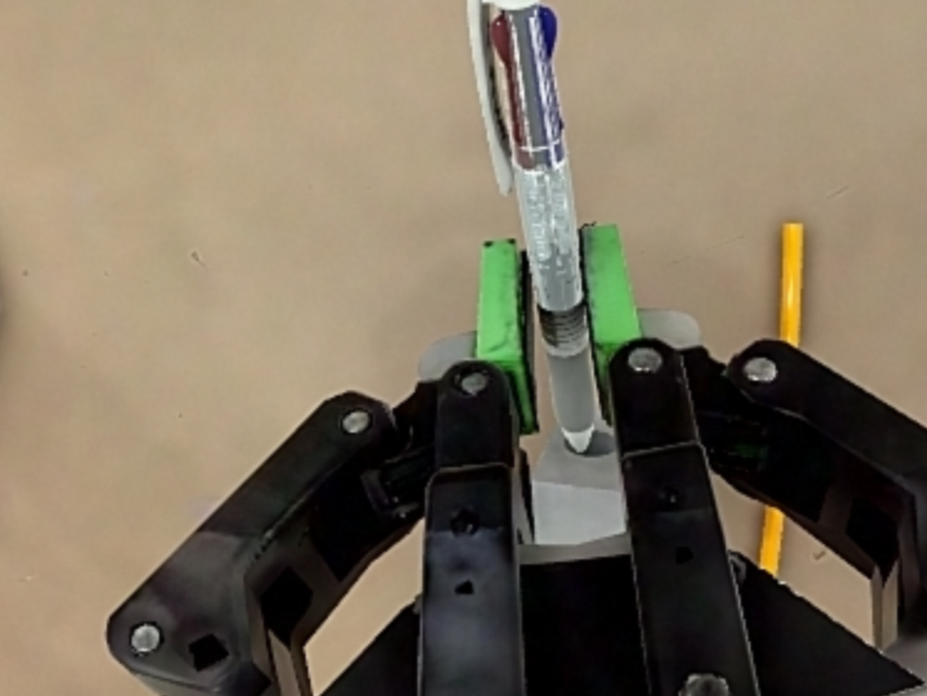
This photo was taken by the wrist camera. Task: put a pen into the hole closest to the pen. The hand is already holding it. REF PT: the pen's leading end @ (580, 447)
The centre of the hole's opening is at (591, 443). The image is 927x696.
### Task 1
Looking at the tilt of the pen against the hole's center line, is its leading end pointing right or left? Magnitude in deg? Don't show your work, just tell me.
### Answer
Right, 5°

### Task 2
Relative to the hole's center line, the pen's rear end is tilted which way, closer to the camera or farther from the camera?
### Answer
Closer

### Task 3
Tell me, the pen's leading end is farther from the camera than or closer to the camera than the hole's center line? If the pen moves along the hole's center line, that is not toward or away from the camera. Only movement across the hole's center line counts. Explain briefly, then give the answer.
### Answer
Leading end at (580, 447), hole at (591, 443)
Gap along the axis ≈ 2.4 mm
Pushed straight in, it lands at (580, 454)
Its miss has a component of 11.6 px closer to the camera
Scale that way ≈ 1.7 px/mm
Offset = 11.6 / 1.7 = 6.8 mm
Answer: Closer

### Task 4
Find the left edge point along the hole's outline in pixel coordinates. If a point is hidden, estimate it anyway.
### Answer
(563, 442)

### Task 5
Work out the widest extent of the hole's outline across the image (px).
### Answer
55 px

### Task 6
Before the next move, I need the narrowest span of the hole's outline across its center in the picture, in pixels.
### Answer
26 px
